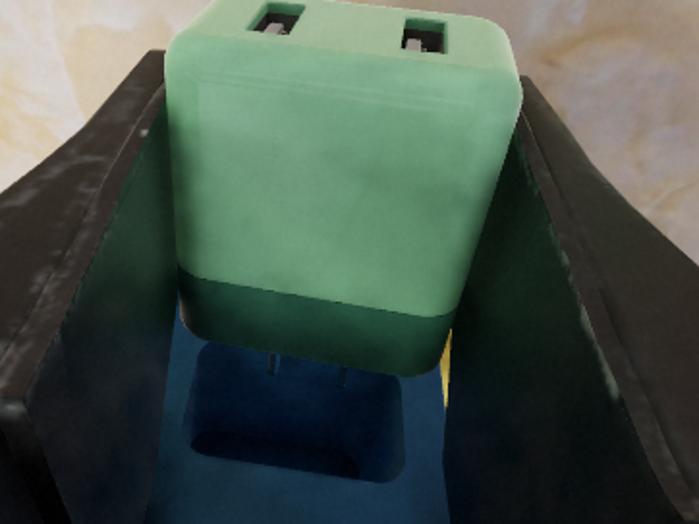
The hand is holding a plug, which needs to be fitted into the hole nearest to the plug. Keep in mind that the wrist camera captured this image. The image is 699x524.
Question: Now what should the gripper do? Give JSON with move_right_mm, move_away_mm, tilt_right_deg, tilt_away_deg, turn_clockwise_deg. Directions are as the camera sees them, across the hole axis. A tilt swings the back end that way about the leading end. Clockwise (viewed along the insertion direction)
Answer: {"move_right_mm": -0.1, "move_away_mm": -0.1, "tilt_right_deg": 7, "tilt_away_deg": -5, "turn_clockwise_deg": -7}
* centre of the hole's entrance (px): (297, 405)
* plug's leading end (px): (307, 375)
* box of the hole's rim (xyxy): [175, 334, 407, 487]
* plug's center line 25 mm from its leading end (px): (320, 268)
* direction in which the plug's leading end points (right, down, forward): [-0.05, 0.77, 0.64]
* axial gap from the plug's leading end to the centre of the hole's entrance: 9.8 mm
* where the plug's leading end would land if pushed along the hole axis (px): (298, 405)
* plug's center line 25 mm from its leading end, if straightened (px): (336, 280)
